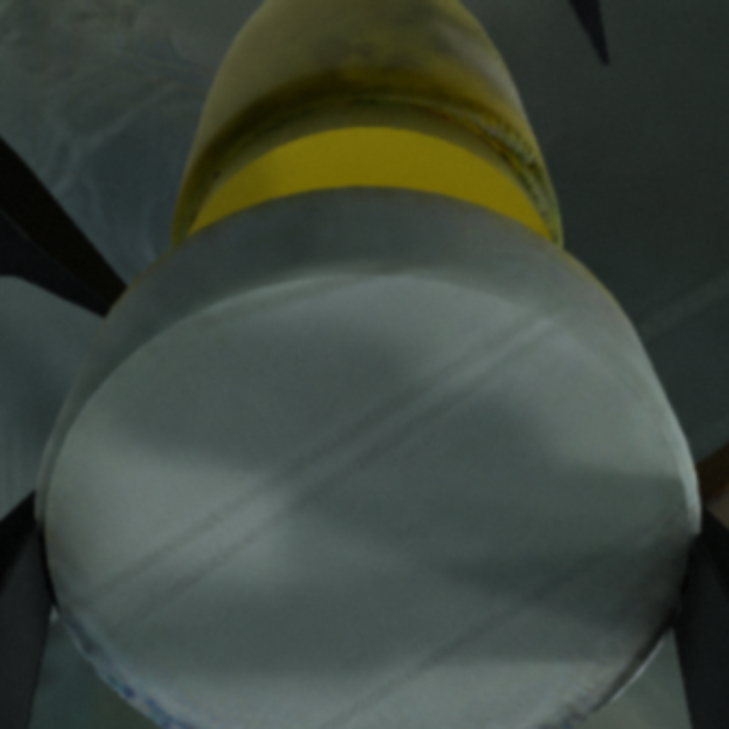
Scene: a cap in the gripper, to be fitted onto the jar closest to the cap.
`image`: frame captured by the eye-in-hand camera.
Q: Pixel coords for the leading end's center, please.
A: (363, 457)
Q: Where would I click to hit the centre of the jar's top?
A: (366, 320)
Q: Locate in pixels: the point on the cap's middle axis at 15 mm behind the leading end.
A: (362, 551)
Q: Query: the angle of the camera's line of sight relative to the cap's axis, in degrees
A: 33.9 degrees
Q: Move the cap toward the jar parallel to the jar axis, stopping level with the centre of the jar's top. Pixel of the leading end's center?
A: (361, 238)
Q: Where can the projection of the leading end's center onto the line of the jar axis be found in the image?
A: (369, 559)
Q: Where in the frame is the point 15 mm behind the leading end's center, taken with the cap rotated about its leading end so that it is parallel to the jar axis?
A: (364, 540)
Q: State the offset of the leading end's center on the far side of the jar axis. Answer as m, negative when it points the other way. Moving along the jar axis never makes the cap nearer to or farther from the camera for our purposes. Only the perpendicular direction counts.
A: -0.0118
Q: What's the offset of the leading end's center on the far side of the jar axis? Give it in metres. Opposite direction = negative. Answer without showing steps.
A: -0.0118
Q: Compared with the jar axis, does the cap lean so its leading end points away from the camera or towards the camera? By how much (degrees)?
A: towards, 4.6 degrees
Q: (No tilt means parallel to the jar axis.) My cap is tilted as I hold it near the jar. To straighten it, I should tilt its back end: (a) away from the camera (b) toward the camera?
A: b
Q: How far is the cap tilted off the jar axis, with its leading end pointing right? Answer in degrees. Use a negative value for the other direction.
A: +0.7
